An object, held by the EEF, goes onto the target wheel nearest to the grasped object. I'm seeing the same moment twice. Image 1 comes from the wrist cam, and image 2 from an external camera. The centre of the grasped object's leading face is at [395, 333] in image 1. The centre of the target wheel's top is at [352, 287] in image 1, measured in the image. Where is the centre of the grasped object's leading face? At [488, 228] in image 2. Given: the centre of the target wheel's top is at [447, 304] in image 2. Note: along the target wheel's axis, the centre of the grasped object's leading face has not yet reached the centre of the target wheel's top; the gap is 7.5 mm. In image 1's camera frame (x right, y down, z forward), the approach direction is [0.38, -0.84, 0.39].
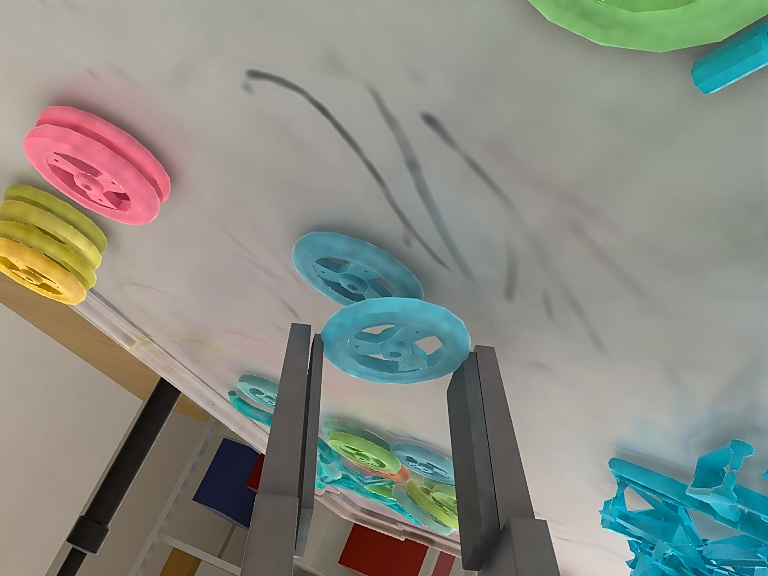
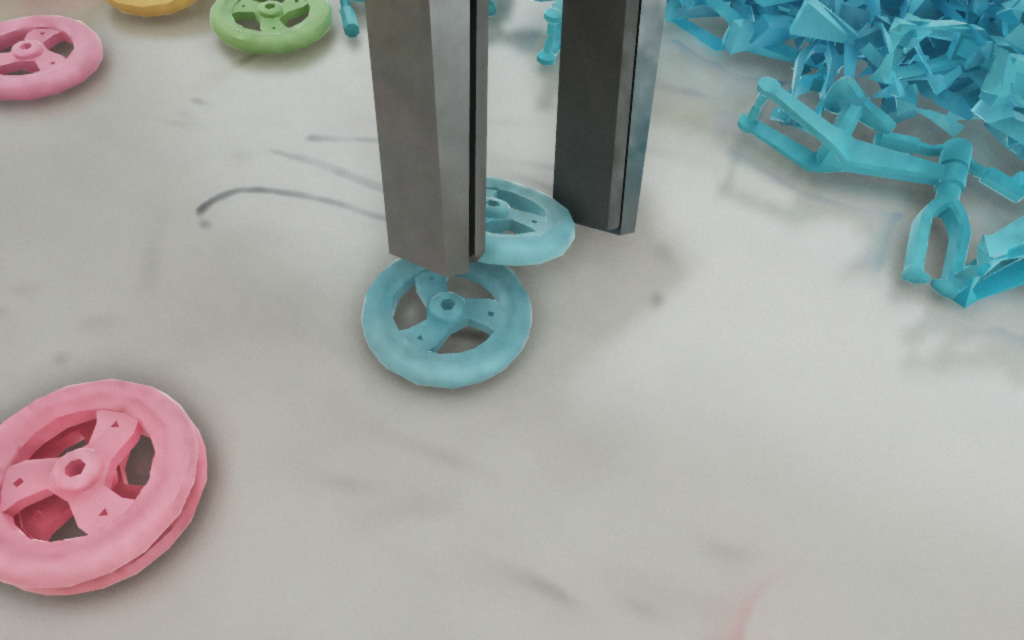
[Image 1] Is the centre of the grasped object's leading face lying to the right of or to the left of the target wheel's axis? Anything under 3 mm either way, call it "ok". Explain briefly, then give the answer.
Leading end at [395, 333], target wheel at [352, 287]
Gap along the axis ≈ 7.5 mm
Pushed straight on, it lands at [409, 302]
Its miss has a component of 58.5 px to the right
Scale that way ≈ 4.69 px/mm
Offset = 58.5 / 4.69 = 12.5 mm
Answer: Right
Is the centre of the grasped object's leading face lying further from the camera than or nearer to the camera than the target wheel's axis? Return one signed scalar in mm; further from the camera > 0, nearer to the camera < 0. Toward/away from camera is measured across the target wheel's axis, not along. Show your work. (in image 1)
Image 1: leading end at [395, 333], target wheel at [352, 287]
Image 2: leading end at [488, 228], target wheel at [447, 304]
Let g be the gap along the axis, d the offset away from image 1's camera, and s the offset to the right in image 1
s ≈ 12.5 mm
In image 1 it looks 4.7 mm out along the axis: 0.93 g + 0.37 d - 0.02 s = 4.7
In image 2 it looks 13.4 mm out along the axis: 0.61 g - 0.68 d + 0.41 s = 13.4
Solving: g = 7.5 mm, d = -5.4 mm
Answer: -5.4
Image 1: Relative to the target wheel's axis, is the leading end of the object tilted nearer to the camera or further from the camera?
Further
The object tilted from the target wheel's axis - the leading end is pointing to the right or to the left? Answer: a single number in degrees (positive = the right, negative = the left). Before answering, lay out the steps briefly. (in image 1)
Leading end at [395, 333]
10 mm back along its center line: [394, 376]
If it were straight, that would be at [377, 376]
The difference has a component of 15.5 px to the right
At about 5.0 px/mm, that's 15.5 / 5.0 = 3.1 mm
Its rear end leans asin(3.1 / 10) = 18° that way, so its leading end points to the left
Answer: -18
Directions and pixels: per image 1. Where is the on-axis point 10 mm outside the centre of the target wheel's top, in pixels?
[333, 326]
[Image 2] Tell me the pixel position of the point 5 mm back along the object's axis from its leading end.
[493, 203]
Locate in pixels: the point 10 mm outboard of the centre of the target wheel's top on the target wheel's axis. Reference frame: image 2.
[446, 267]
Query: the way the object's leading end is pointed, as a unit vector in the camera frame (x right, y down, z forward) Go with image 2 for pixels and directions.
[-0.18, 0.83, 0.53]
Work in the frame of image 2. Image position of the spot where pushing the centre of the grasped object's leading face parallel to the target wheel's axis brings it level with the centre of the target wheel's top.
[487, 256]
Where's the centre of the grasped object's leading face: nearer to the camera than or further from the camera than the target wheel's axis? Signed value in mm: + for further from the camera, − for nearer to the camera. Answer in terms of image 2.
11.5
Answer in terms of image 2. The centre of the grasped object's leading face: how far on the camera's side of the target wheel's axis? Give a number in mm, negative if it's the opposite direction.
-11.5
